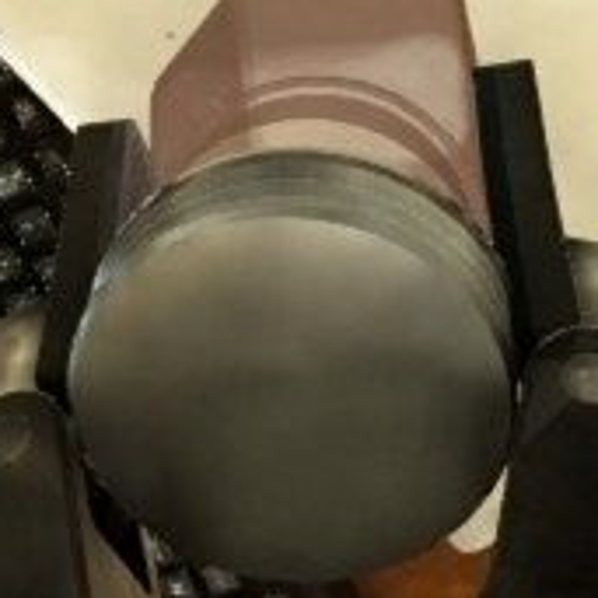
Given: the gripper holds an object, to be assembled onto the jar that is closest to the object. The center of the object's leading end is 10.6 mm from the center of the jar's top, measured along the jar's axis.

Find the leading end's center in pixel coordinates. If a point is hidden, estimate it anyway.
(302, 343)

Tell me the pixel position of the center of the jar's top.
(307, 284)

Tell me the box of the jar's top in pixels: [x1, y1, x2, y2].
[139, 120, 477, 433]

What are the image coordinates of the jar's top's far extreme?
(293, 435)

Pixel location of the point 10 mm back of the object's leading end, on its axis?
(295, 402)

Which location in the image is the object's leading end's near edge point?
(320, 145)

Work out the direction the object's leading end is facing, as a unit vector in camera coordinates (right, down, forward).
[0.10, -0.43, 0.90]

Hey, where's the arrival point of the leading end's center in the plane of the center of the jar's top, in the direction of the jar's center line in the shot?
(306, 299)

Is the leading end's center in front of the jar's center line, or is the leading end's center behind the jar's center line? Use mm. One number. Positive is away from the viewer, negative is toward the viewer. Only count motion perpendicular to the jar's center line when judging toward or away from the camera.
+1.7

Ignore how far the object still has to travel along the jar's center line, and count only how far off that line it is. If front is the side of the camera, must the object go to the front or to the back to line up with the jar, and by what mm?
To the front, 1.7 mm.

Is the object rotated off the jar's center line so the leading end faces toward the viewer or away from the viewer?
Toward

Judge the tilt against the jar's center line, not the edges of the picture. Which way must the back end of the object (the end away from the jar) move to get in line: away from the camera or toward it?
Toward it
